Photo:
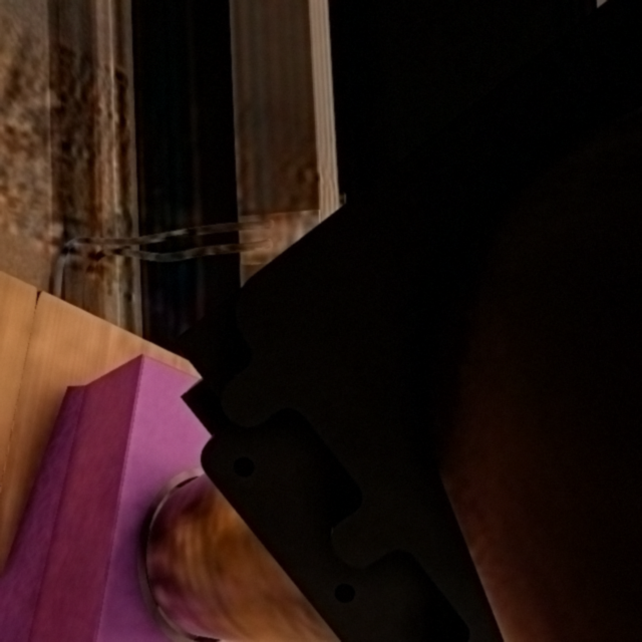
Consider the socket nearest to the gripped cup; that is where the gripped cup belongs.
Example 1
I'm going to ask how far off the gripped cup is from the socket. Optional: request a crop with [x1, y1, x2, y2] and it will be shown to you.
[40, 342, 340, 642]
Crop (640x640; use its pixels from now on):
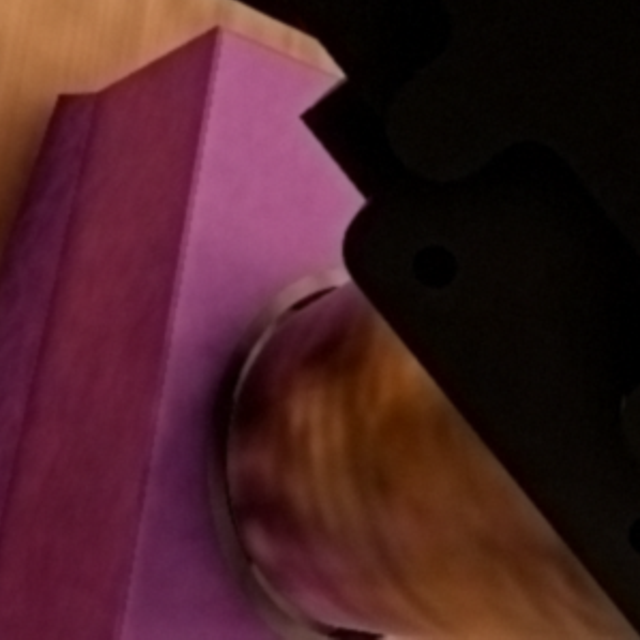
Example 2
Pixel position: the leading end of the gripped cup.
[355, 454]
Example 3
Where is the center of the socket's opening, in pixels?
[366, 452]
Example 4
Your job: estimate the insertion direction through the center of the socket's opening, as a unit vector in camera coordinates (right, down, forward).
[-0.76, 0.36, 0.54]
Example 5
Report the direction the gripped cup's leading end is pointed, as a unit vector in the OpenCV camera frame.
[-0.72, 0.37, 0.58]
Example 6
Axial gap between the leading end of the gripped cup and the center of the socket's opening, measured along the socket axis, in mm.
6.3 mm
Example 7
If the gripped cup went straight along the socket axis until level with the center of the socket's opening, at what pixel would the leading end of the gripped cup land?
[331, 459]
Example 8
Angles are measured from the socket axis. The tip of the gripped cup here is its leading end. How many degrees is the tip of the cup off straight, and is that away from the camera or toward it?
3°, away from the camera
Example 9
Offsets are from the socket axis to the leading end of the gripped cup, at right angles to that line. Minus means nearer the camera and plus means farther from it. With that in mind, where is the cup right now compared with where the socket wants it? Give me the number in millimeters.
-7.7 mm
